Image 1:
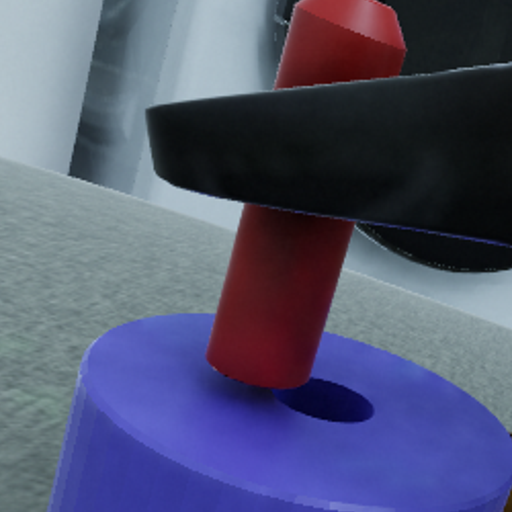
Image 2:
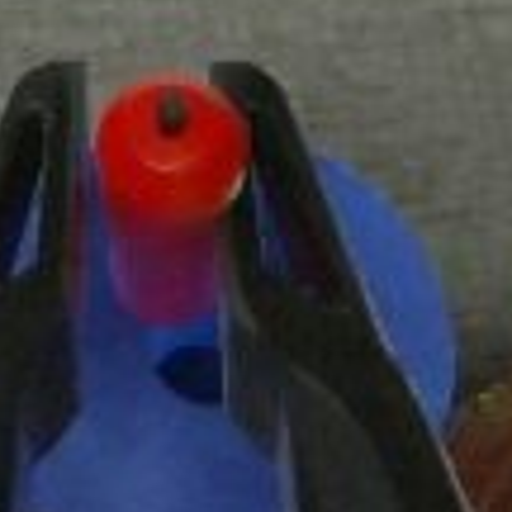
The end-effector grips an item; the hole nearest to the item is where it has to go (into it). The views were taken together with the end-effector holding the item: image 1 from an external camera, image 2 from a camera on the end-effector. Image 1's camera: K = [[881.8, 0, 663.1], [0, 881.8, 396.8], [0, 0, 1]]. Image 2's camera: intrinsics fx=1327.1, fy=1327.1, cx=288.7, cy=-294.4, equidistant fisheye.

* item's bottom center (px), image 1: (258, 368)
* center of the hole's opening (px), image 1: (324, 399)
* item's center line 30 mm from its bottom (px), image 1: (337, 81)
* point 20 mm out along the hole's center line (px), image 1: (378, 226)
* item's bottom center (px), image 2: (168, 275)
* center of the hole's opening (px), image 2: (210, 347)
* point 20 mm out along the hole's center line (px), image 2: (223, 298)
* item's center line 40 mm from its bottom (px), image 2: (172, 115)
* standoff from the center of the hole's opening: 2.4 mm
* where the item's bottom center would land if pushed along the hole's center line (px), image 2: (167, 281)
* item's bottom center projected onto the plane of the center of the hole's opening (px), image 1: (252, 388)
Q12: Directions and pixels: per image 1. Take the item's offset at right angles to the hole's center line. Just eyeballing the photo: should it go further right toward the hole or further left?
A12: It should go further right.
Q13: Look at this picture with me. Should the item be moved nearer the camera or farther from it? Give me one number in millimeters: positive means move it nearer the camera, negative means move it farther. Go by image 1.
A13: -2.1 mm
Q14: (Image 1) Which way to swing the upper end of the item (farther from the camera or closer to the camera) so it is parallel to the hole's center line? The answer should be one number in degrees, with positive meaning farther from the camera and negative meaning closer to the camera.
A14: 1
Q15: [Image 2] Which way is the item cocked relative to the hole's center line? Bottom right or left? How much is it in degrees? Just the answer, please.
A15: right, 1 degree
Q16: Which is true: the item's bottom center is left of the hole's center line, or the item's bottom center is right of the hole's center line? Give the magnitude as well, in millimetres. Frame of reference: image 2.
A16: left, 4.1 mm
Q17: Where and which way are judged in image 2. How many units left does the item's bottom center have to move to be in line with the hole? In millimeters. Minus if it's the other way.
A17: -4.1
